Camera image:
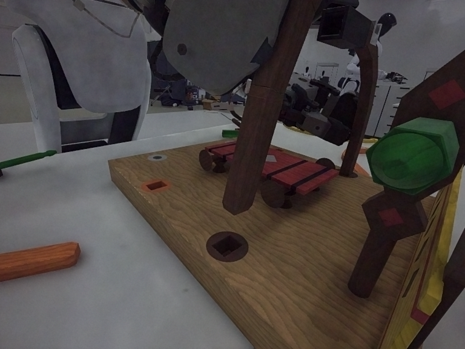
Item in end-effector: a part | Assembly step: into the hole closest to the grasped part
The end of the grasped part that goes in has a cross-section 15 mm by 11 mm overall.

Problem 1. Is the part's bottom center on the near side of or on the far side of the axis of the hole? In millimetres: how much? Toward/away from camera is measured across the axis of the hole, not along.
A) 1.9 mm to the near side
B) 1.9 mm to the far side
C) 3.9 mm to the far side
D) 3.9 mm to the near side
D
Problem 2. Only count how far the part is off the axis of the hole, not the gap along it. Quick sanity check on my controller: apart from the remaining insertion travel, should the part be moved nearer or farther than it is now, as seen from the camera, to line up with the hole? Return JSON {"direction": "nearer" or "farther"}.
{"direction": "farther"}
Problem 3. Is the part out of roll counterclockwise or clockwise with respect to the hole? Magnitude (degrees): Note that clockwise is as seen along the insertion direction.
Counterclockwise, 4 degrees
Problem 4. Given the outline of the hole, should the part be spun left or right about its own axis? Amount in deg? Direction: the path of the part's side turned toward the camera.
Left, 4 degrees
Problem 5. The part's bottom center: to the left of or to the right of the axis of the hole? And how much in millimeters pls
Right, 3.5 mm
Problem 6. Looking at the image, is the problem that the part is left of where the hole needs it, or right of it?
It's right of it.
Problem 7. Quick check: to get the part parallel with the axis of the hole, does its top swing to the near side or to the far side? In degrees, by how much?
Near side, 4 degrees
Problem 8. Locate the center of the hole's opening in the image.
(227, 245)
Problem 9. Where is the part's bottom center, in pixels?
(235, 209)
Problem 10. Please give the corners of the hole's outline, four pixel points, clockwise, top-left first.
(212, 245), (230, 235), (242, 245), (224, 256)
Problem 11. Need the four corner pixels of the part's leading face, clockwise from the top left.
(222, 208), (237, 202), (249, 210), (234, 216)
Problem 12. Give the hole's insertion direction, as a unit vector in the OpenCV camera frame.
[-0.07, 0.91, 0.42]
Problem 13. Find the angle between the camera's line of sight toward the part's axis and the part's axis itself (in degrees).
61 degrees
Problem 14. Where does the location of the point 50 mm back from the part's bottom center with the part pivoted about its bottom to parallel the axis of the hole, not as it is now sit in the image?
(243, 122)
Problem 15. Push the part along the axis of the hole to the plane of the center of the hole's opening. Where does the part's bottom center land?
(232, 250)
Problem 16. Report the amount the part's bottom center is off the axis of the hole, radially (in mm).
5.2 mm
